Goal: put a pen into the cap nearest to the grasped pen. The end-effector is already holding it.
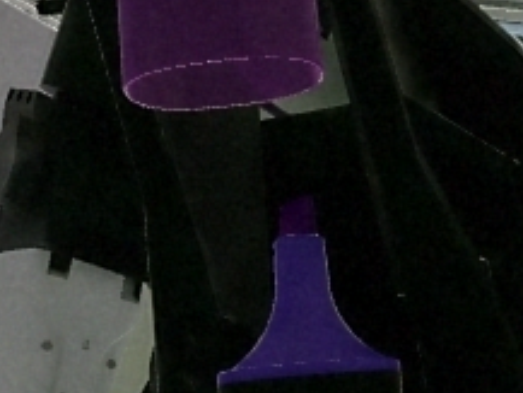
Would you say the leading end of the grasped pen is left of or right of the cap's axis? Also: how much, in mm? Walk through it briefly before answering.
Leading end at (296, 195), cap at (224, 84)
Gap along the axis ≈ 11.0 mm
Pushed straight in, it lands at (290, 123)
Its miss has a component of 61.5 px right
Scale that way ≈ 7.03 px/mm
Offset = 61.5 / 7.03 = 8.7 mm
Final answer: right, 8.7 mm

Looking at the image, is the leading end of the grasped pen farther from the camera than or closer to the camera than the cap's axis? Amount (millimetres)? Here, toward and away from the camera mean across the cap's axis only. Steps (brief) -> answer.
Leading end at (296, 195), cap at (224, 84)
Gap along the axis ≈ 11.0 mm
Pushed straight in, it lands at (290, 123)
Its miss has a component of 43.4 px farther from the camera
Scale that way ≈ 2.59 px/mm
Offset = 43.4 / 2.59 = 16.8 mm
Final answer: farther, 16.8 mm
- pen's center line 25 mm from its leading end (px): (308, 361)
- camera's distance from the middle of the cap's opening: 14.2 cm
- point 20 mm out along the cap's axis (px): (237, 233)
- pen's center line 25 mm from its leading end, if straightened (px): (310, 360)
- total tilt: 1 deg
